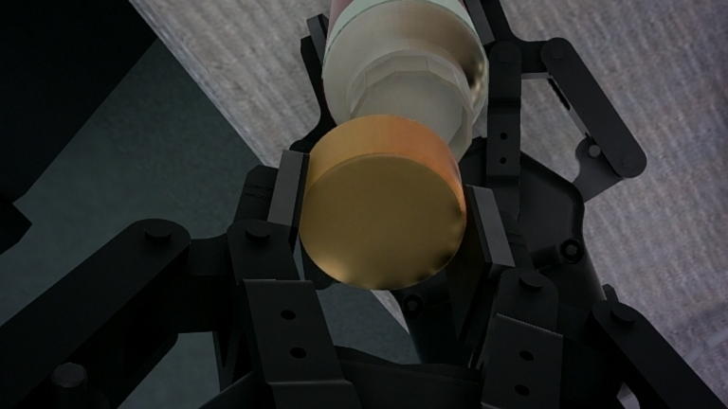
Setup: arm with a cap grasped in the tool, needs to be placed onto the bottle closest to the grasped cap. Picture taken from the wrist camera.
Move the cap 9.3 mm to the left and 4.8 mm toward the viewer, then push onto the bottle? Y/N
No. That move goes the wrong way. Swing the cap's rear end 4 degrees toward the viewer, pivoting on its leading end. Move the cap 9.3 mm to the right and 4.8 mm toward the viewer. Then guide it straight on.
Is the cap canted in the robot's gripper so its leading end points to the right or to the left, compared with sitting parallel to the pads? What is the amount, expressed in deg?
0 degrees
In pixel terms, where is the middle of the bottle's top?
[411, 129]
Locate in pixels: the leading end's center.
[380, 186]
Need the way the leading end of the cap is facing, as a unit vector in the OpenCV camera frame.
[0.00, -0.53, 0.85]
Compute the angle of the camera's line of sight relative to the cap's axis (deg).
30
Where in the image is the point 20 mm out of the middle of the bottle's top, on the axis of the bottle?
[415, 159]
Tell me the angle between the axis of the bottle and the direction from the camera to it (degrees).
23
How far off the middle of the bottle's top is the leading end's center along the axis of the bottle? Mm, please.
24.5 mm
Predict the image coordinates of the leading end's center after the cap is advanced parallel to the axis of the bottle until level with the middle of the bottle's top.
[379, 147]
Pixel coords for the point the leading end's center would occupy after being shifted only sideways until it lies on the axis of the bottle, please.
[416, 166]
